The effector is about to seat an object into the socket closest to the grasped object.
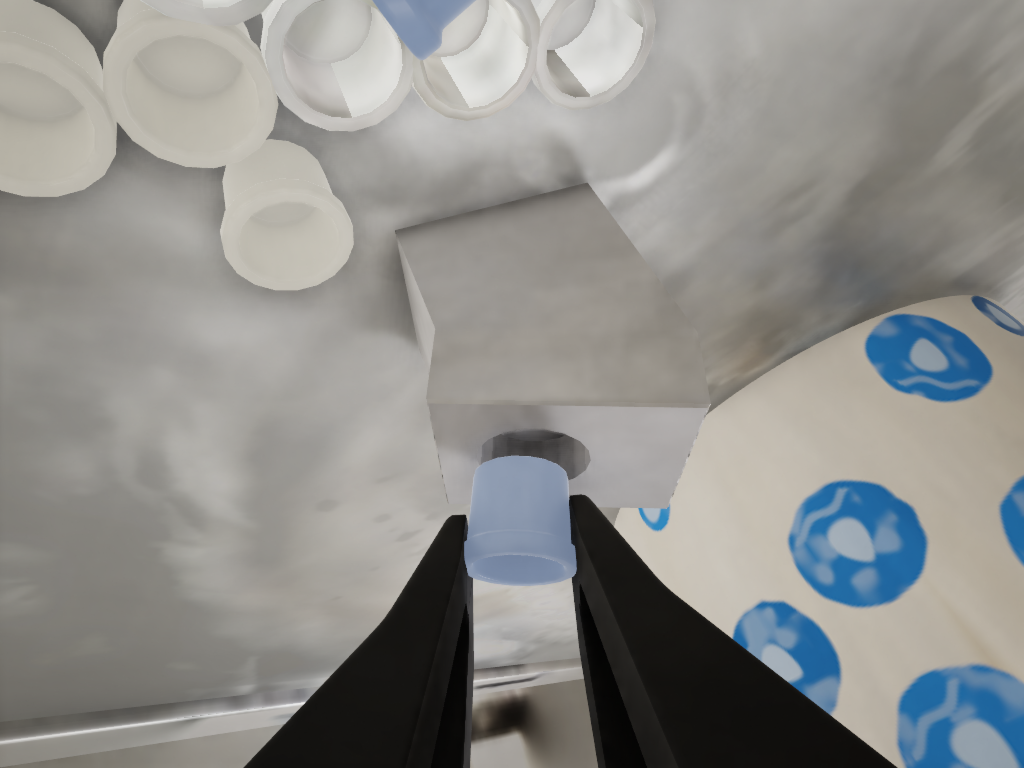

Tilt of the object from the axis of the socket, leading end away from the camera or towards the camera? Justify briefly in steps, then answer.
Leading end at [520, 475]
10 mm back along its center line: [519, 529]
If it were straight, that would be at [519, 527]
The difference has a component of 1.7 px away from the camera
At about 2.44 px/mm, that's 1.7 / 2.44 = 0.7 mm
Its back end leans asin(0.7 / 10) = 4° that way, so its leading end points towards the camera
=> towards
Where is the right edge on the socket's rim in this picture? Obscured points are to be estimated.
[590, 460]
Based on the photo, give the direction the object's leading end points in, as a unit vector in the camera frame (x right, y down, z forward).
[0.03, -0.84, 0.54]
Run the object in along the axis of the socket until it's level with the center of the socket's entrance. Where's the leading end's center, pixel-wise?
[521, 459]
